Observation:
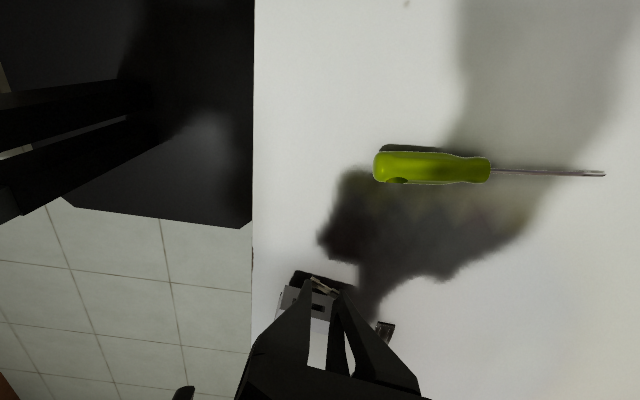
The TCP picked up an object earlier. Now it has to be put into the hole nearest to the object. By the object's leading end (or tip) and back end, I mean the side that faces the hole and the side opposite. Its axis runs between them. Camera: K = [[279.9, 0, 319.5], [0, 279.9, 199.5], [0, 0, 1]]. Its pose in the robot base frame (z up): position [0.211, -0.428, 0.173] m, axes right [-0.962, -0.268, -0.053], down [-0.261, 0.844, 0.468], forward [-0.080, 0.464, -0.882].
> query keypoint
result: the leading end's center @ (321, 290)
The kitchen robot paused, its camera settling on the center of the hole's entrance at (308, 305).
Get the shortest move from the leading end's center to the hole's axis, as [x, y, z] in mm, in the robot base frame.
[0.8, -0.8, -2.3]

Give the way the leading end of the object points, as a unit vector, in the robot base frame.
[0.05, 0.91, -0.41]

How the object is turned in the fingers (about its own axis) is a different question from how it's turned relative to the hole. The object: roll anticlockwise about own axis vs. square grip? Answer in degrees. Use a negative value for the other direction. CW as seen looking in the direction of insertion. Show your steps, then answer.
Across its leading end, its midline runs from (307, 283) to (335, 298)
Square in the fingers, that would run from (306, 286) to (336, 295)
So it's rolled about 13° clockwise
=> -13

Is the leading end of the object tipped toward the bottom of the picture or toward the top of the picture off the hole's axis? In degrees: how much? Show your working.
Leading end at (321, 290)
10 mm back along its center line: (325, 285)
If it were straight, that would be at (325, 284)
The difference has a component of 1.5 px toward the bottom of the picture
At about 1.52 px/mm, that's 1.5 / 1.52 = 1.0 mm
Its back end leans asin(1.0 / 10) = 6° that way, so its leading end points toward the top of the picture
=> Up, 6°

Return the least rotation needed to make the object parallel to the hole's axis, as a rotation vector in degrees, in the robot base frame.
[5, 0, 1]

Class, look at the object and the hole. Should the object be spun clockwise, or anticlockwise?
anticlockwise

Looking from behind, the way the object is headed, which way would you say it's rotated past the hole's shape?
Clockwise.

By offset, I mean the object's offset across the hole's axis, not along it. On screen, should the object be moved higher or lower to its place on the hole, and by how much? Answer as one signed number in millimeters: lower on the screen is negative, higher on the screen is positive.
+2.6 mm

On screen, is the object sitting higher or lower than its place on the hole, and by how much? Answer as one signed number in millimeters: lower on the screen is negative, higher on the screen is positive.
-2.6 mm
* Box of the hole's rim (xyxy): [294, 298, 322, 311]
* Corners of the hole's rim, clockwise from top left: (295, 298), (322, 306), (322, 311), (294, 304)
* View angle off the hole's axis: 25°
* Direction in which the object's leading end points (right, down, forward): [-0.27, 0.56, 0.78]
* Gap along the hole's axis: 32.6 mm
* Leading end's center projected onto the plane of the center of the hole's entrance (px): (309, 308)
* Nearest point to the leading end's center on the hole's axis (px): (320, 287)
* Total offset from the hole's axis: 2.6 mm
